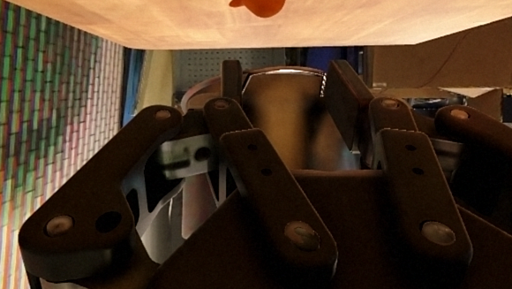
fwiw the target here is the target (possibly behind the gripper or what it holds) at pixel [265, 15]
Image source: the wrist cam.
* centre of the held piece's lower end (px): [267, 104]
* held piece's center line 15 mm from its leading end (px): [269, 130]
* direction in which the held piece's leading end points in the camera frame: [0.00, -0.89, 0.45]
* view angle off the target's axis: 79°
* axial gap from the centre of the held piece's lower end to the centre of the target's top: 50 mm
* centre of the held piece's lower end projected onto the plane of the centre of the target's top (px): [265, 16]
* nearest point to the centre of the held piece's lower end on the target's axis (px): [267, 104]
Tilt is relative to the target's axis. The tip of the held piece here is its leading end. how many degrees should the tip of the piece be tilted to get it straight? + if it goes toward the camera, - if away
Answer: +22°
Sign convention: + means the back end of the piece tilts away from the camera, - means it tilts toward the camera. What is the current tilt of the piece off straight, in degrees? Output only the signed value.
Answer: -22
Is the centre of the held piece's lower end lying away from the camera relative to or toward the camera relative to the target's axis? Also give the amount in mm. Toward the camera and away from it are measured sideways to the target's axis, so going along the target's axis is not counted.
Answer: Unclear from this view: probably between 9 mm toward and 4 mm away. A closer look or another angle would help.
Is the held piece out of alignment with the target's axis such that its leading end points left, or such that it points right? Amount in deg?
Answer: left, 2°
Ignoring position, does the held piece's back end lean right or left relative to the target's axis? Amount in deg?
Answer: right, 2°
